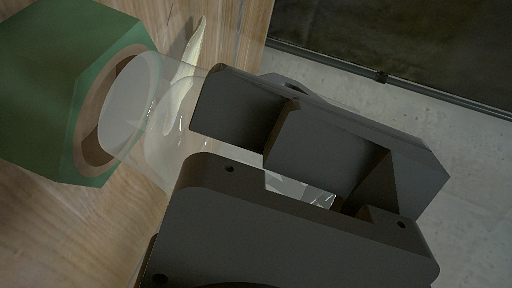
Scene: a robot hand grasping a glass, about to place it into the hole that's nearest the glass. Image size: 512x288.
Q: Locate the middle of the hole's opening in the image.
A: x=119, y=111
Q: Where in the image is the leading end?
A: x=131, y=101
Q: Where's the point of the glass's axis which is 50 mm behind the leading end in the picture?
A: x=217, y=142
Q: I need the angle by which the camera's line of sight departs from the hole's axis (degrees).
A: 67 degrees
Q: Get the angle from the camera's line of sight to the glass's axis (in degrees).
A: 67 degrees
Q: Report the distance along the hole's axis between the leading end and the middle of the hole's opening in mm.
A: 3.2 mm
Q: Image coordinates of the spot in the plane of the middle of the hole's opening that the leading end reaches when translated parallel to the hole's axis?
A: x=125, y=98
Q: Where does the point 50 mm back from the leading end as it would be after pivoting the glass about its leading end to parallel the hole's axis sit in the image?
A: x=219, y=137
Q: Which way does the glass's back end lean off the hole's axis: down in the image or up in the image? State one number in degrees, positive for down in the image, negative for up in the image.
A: 3
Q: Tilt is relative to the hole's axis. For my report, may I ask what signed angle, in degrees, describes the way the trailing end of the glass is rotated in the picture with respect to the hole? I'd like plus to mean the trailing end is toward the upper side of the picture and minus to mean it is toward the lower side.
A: -3°
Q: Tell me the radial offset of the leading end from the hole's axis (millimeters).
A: 7.5 mm
